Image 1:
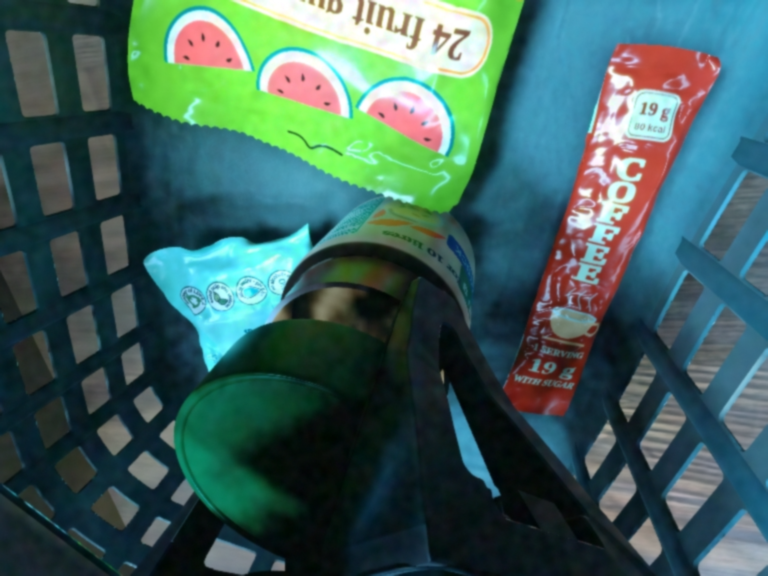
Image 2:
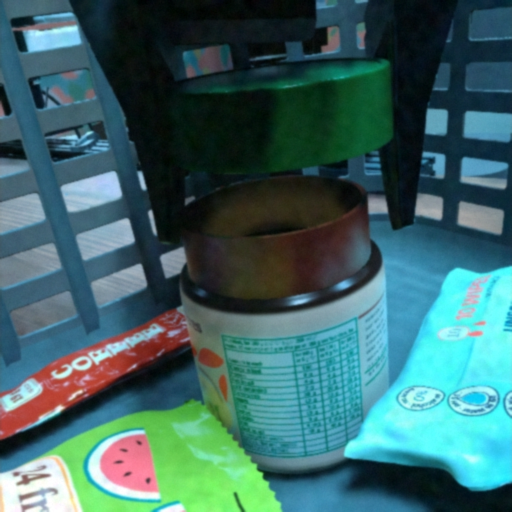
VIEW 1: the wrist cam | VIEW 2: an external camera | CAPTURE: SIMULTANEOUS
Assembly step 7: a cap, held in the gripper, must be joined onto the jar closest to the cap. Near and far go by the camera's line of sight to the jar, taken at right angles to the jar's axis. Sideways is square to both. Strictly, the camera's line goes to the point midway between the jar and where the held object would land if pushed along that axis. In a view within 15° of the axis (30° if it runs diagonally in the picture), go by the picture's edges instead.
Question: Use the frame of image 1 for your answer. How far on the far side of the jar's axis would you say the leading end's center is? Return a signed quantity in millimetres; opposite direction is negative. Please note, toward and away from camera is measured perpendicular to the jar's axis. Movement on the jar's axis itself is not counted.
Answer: +5.5
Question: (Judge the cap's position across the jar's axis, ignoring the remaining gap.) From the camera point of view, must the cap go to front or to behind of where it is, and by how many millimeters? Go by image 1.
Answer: To front, 5.5 mm
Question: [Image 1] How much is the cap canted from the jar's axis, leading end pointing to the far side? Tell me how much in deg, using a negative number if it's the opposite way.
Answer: -1
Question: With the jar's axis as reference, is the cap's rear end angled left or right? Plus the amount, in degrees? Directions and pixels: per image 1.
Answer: 0°
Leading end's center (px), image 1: [328, 423]
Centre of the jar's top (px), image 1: [351, 369]
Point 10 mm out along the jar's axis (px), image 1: [341, 390]
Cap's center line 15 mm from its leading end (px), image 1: [308, 467]
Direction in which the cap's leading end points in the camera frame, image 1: [0.24, -0.46, 0.86]
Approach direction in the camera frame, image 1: [0.23, -0.45, 0.86]
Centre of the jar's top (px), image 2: [271, 202]
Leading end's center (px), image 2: [279, 143]
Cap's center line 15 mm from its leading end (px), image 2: [274, 92]
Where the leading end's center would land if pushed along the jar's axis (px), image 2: [286, 197]
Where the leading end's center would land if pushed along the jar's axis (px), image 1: [347, 382]
